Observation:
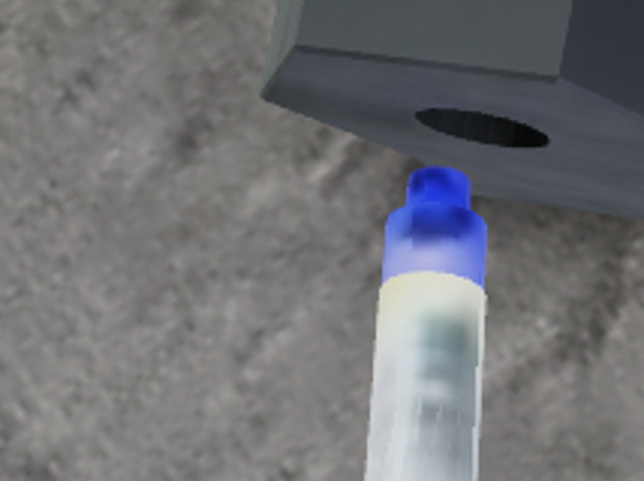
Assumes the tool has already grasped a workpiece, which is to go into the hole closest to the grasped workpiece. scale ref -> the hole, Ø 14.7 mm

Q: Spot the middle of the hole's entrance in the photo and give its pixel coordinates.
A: [482, 128]

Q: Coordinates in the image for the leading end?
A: [439, 181]

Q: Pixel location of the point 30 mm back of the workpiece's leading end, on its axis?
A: [422, 448]

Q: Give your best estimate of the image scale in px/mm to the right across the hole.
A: 9.3

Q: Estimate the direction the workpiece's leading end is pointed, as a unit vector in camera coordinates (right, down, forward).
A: [0.05, -0.92, 0.38]

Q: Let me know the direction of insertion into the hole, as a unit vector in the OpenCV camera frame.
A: [0.19, -0.98, 0.07]

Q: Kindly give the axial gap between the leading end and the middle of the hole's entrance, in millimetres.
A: 6.9 mm

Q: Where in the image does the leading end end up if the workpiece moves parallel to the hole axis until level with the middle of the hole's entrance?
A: [452, 119]

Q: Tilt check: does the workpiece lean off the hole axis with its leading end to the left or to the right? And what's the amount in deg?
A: left, 7.0 degrees

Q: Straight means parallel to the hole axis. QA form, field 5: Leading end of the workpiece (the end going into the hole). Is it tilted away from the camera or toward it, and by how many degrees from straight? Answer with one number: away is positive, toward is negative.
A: 18.6°

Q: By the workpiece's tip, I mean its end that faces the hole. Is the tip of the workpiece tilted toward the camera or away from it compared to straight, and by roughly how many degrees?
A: Away from the camera, 18.6°
